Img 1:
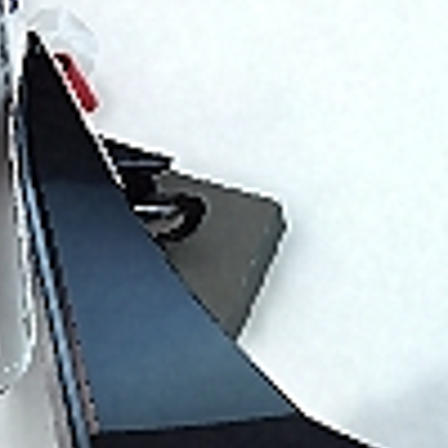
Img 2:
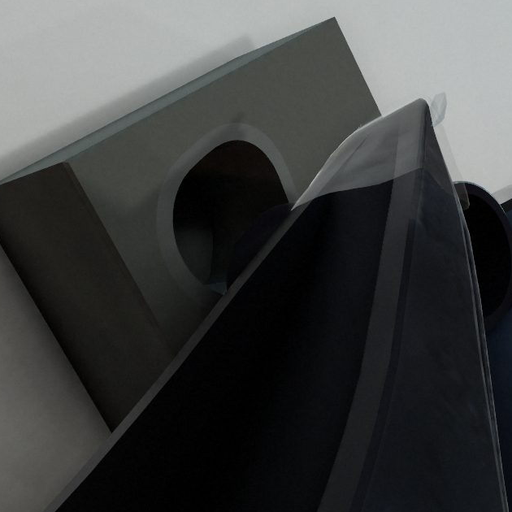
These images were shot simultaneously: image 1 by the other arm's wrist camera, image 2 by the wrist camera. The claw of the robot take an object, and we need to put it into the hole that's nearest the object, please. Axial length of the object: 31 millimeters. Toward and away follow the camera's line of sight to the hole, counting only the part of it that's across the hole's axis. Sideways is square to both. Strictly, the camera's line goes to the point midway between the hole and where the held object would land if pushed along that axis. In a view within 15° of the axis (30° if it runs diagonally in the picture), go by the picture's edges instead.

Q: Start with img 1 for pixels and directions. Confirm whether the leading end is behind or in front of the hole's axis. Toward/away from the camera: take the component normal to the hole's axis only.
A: in front

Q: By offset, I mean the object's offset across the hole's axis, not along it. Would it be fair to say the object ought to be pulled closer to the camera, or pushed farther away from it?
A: pushed

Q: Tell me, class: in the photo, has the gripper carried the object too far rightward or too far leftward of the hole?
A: It has carried it too far leftward.

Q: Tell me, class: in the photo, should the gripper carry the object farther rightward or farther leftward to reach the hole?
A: It should carry it farther rightward.
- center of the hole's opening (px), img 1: (178, 216)
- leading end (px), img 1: (157, 223)
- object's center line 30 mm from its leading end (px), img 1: (135, 188)
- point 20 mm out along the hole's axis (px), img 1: (166, 193)
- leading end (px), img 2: (277, 275)
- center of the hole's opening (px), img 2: (238, 216)
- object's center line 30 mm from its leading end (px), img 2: (468, 248)
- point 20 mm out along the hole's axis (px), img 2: (345, 192)
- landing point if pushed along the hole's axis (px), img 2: (243, 280)
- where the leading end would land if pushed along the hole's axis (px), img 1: (161, 230)
